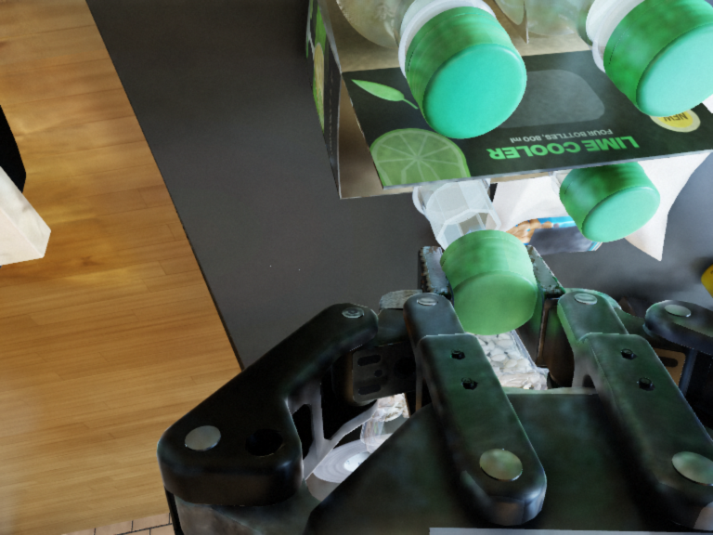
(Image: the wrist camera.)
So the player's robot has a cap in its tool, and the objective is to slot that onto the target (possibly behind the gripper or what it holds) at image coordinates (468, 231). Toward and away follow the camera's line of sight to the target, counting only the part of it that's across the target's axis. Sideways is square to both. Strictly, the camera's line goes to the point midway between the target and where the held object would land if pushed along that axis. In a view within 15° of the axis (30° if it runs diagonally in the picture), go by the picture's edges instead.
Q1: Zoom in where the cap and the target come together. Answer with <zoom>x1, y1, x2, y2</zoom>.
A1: <zoom>370, 210, 550, 390</zoom>
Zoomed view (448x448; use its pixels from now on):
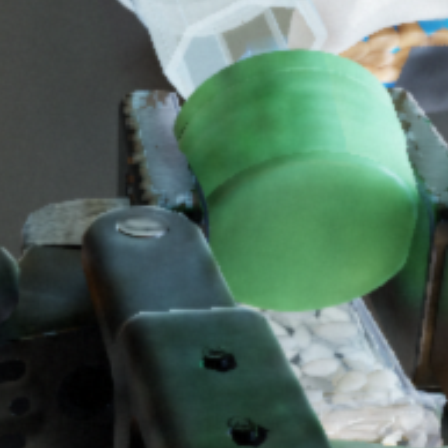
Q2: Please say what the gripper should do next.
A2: Tilt the cap's back end 7 degrees right and 13 degrees away from the camera, pivoting on its leading end. Then slide it straight on.
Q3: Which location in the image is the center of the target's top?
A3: (246, 53)
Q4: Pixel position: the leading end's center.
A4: (281, 135)
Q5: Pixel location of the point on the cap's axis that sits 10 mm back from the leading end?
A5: (295, 193)
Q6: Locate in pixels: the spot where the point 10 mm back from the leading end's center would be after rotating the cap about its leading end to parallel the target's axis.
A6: (309, 202)
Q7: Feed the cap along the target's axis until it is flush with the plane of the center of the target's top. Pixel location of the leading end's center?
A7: (246, 51)
